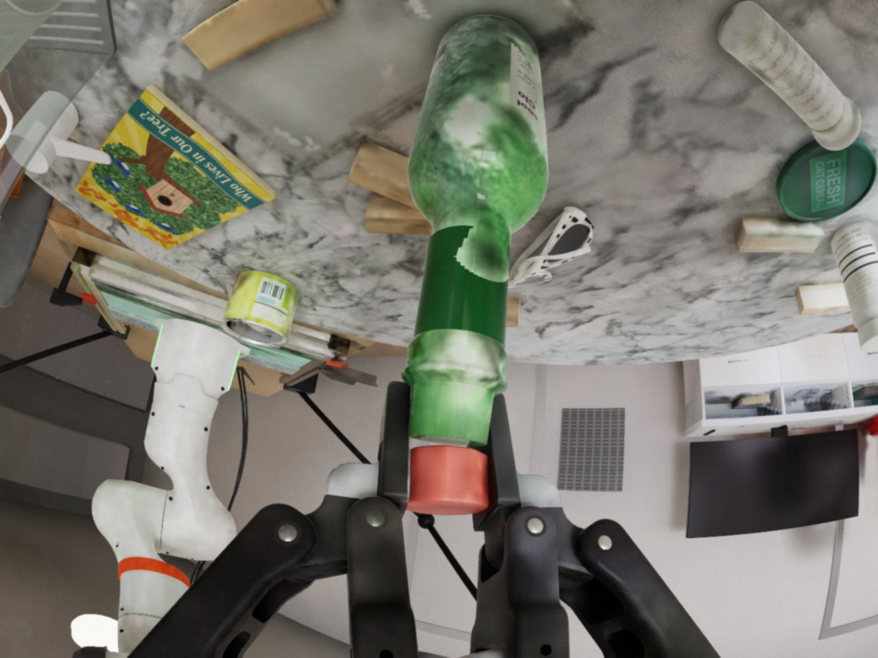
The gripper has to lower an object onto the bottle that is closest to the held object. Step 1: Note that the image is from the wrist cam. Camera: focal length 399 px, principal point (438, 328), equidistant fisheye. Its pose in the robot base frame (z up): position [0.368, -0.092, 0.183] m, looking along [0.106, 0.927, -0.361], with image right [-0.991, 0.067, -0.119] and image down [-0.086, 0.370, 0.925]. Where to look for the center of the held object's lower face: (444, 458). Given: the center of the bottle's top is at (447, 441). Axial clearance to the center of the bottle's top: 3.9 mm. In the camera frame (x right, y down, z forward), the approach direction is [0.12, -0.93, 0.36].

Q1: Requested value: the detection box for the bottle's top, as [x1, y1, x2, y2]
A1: [407, 434, 486, 446]

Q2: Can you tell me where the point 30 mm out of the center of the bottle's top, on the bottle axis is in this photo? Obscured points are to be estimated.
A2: (433, 556)

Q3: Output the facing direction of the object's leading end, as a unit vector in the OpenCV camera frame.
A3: [0.03, -0.82, 0.58]

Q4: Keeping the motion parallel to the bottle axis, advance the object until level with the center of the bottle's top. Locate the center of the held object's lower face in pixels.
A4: (446, 444)

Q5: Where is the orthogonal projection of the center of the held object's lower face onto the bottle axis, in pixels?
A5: (445, 456)

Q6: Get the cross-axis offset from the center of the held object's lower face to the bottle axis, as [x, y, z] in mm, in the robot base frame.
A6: [-0.7, -8.8, 0.0]

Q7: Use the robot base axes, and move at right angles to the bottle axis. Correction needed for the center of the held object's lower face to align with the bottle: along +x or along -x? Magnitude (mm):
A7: 0.7 mm -x

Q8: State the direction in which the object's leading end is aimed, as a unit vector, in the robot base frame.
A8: [0.10, 0.24, -0.97]

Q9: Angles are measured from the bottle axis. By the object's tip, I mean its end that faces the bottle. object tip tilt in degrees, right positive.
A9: -5

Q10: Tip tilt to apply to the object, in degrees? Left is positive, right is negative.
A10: -5°

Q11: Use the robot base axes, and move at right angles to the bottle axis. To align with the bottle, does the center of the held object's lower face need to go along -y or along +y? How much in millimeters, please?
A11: Unclear from this view: somewhere between 14.0 mm -y and 4.0 mm -y. I'd look again from closer, or from another side.

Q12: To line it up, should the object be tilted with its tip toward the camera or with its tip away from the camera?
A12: Tilt it 14° with its tip toward the camera.

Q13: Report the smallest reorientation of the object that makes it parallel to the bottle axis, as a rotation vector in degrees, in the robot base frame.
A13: [-14, 6, 0]

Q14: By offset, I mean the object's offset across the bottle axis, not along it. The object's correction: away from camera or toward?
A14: Toward the camera.

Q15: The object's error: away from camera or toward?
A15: Away from the camera.

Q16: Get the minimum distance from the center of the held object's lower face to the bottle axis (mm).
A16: 8.8
